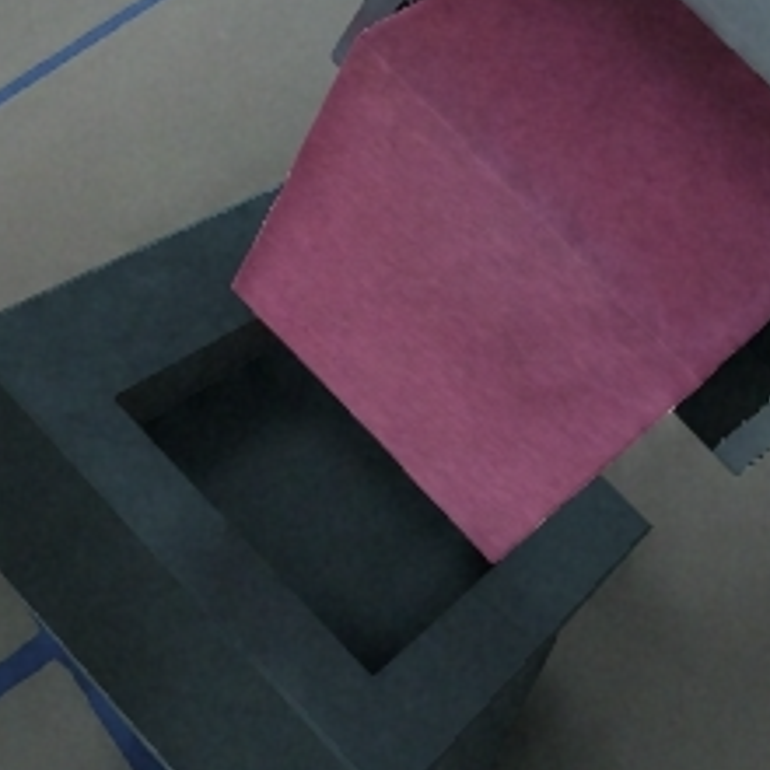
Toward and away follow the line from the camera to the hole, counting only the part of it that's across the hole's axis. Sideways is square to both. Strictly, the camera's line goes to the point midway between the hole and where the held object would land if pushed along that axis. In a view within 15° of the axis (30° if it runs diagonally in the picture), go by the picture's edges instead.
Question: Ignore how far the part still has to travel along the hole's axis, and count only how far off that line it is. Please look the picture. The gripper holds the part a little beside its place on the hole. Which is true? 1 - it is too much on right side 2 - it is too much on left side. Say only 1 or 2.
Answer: 1
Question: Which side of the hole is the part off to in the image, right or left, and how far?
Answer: Right, 3.5 mm
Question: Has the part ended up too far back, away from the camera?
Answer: Yes
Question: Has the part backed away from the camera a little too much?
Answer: Yes
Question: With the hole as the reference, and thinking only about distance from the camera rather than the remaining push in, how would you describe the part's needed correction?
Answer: Closer to the camera
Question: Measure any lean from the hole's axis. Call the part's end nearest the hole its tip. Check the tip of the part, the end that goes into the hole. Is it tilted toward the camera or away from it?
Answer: Away from it
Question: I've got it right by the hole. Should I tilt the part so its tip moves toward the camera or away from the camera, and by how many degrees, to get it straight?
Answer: Tip toward the camera, 13°
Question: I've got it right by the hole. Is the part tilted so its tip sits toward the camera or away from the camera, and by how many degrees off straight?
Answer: Tip away from the camera, 13°
